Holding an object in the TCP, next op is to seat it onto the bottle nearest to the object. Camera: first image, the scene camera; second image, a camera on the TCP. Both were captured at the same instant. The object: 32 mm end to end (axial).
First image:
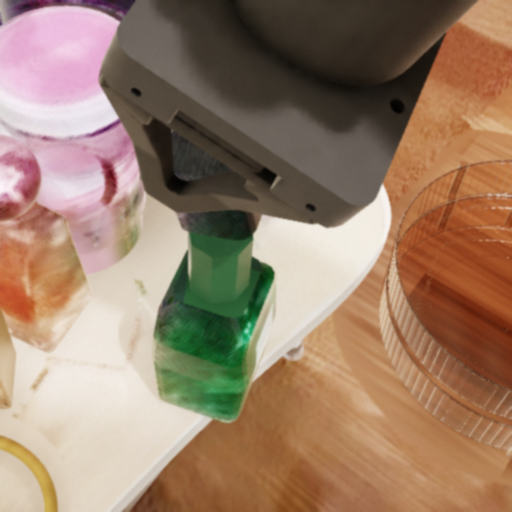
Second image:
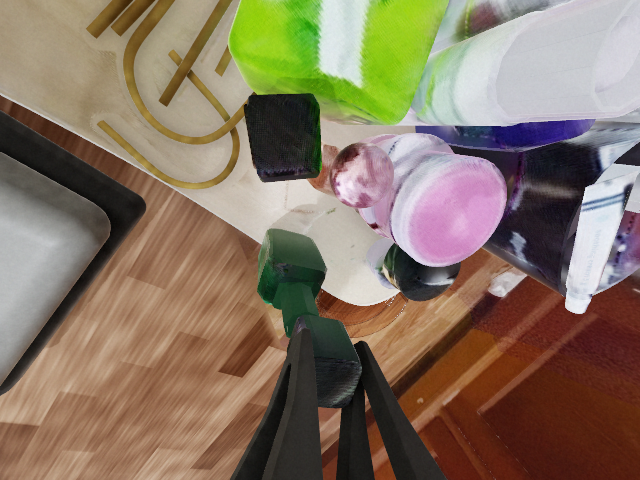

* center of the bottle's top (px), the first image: [220, 231]
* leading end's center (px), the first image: [226, 201]
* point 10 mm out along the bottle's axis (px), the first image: [221, 213]
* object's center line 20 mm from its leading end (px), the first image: [214, 165]
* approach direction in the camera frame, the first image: [-0.07, 0.59, 0.81]
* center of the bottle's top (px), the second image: [303, 326]
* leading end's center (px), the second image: [316, 339]
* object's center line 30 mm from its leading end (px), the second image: [327, 379]
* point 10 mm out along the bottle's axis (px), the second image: [306, 340]
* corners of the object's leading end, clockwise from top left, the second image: [298, 312], [347, 321], [332, 363], [284, 357]
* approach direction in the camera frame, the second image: [-0.23, -0.43, 0.87]
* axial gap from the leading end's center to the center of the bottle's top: 9 mm
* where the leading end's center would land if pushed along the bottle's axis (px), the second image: [312, 327]
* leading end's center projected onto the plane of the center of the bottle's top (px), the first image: [225, 218]
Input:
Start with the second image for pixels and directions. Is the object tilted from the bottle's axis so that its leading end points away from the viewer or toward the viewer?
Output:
away
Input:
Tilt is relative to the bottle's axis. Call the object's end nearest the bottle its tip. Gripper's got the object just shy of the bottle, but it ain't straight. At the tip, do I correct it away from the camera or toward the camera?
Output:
Toward
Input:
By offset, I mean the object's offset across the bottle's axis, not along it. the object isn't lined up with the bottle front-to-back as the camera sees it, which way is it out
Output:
back, away from the camera
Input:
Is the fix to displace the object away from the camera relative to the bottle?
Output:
No
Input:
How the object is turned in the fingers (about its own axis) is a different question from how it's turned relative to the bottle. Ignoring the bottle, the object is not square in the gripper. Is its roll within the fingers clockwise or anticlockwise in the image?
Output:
Anticlockwise
